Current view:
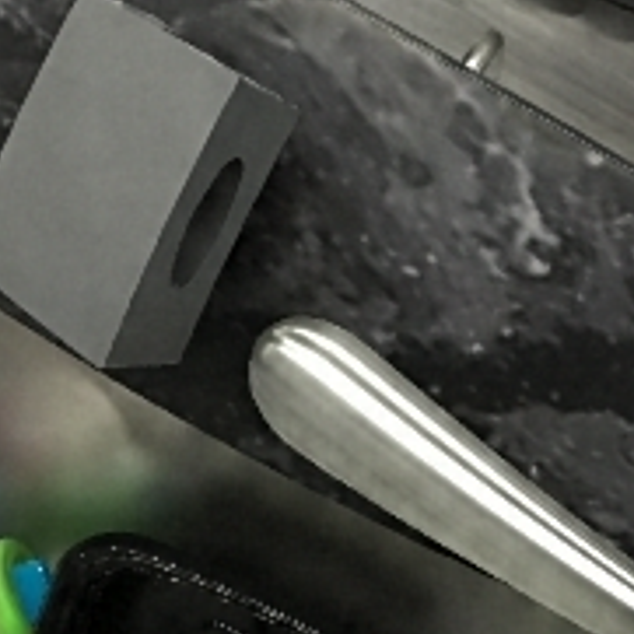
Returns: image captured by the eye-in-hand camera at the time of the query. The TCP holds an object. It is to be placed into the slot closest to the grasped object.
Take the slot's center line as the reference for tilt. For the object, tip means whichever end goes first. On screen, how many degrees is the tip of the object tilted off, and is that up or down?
4.6°, up

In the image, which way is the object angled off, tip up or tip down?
Tip up

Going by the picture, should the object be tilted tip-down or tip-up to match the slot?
tip-down

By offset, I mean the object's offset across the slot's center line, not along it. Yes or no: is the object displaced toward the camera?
No

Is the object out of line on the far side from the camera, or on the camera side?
On the far side from the camera, 12 mm.

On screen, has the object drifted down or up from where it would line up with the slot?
Down
